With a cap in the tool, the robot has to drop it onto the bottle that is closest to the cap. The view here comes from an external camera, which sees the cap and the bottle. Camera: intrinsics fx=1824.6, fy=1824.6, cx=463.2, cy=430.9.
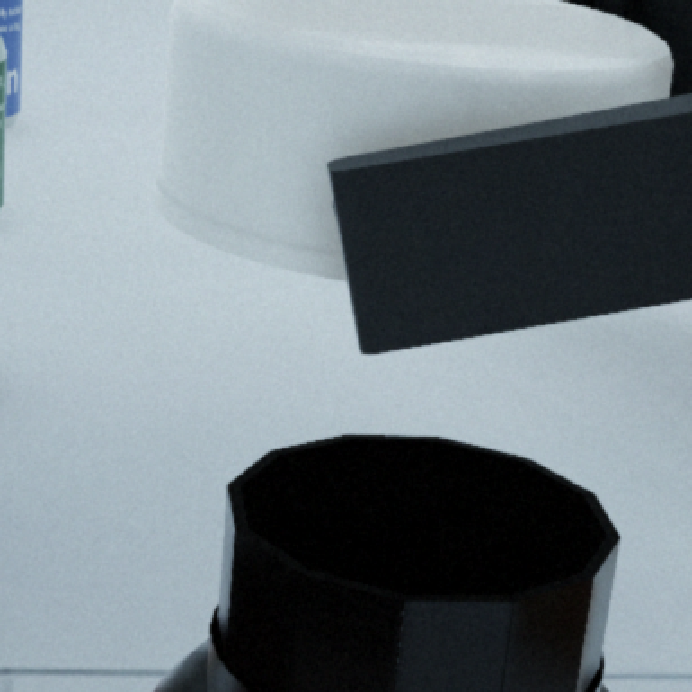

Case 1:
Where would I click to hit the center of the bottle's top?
(423, 510)

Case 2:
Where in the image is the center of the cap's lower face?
(405, 215)

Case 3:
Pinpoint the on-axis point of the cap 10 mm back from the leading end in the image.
(416, 113)

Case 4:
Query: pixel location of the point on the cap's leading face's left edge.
(157, 188)

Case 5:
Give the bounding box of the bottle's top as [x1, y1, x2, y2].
[228, 434, 614, 602]

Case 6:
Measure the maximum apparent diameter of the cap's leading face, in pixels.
500

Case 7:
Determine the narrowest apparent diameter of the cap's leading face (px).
129

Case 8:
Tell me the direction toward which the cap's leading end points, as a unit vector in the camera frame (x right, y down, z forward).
[-0.11, 0.93, 0.36]

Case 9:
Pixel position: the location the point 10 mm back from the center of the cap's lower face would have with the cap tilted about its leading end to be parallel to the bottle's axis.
(416, 113)

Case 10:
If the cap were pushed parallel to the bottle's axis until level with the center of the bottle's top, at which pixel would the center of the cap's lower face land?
(372, 527)

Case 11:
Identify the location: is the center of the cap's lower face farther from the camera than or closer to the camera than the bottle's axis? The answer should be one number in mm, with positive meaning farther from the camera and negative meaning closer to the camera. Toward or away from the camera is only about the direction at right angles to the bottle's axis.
-6

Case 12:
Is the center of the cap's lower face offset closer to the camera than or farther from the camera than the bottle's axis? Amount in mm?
6 mm closer
